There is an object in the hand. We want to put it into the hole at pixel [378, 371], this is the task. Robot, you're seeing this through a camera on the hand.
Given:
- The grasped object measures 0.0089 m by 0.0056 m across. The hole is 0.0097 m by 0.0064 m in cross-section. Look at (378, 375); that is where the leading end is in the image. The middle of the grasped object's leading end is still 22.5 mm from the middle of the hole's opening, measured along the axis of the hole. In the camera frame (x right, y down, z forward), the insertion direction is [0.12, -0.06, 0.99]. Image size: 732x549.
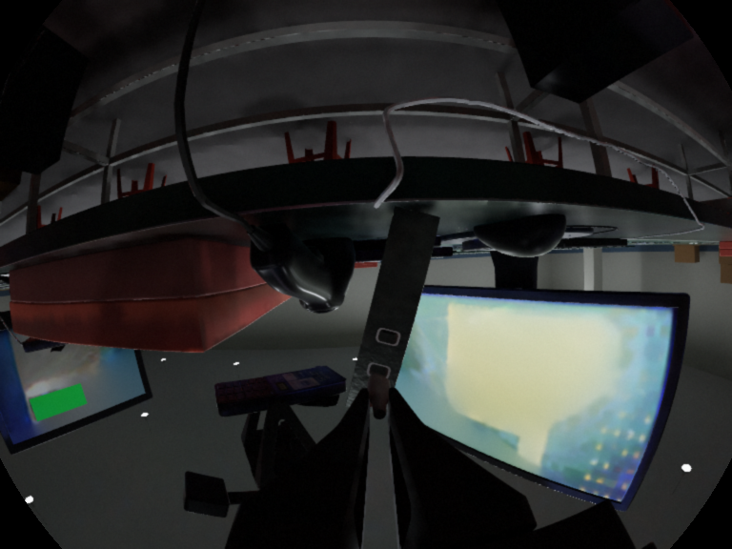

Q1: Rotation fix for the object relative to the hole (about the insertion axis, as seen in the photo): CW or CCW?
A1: CCW
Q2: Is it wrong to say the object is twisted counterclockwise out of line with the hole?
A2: Yes
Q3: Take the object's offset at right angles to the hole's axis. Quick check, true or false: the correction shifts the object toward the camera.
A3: False
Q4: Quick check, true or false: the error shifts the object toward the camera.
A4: True
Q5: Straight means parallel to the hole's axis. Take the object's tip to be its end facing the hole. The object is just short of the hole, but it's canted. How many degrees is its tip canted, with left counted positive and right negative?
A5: +5.4°
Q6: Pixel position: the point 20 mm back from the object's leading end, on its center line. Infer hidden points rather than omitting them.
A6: (379, 397)
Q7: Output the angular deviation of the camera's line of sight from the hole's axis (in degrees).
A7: 23.2
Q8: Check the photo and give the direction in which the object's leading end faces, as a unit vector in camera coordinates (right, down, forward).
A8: [0.03, -0.08, 1.00]
